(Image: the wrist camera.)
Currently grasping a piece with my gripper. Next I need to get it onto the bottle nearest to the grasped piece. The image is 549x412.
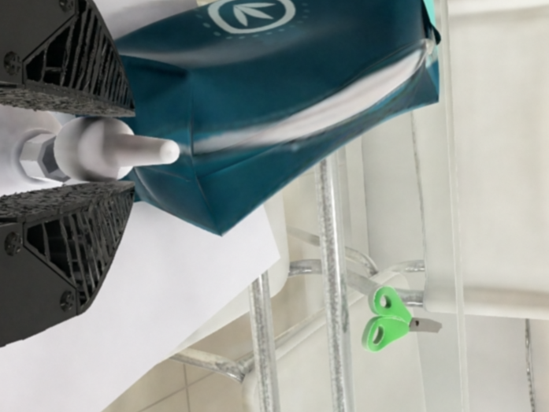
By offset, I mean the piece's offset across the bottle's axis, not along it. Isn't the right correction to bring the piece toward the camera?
Yes
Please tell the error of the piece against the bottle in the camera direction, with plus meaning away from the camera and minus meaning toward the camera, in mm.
+2.7 mm
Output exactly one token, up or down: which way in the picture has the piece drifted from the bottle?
up
